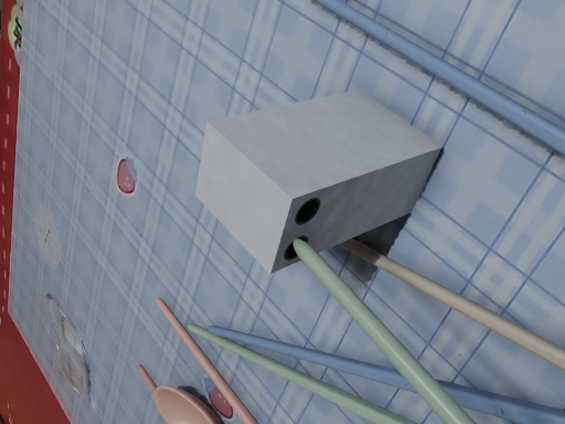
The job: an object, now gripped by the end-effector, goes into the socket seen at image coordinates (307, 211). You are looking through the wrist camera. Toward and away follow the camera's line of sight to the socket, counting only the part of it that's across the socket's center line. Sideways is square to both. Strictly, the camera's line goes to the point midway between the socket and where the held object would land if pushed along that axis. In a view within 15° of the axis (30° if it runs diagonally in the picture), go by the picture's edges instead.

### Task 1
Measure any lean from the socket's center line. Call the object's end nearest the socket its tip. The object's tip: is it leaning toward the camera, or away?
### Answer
toward
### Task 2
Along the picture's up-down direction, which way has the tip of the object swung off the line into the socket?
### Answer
Upward
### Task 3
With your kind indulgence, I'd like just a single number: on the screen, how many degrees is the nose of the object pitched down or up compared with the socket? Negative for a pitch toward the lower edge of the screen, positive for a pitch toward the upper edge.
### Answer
+4°
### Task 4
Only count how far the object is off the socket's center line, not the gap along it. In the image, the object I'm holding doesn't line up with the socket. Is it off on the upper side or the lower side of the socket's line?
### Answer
lower
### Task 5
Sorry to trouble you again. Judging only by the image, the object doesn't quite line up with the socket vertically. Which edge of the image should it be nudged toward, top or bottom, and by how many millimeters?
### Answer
Top, 9.2 mm
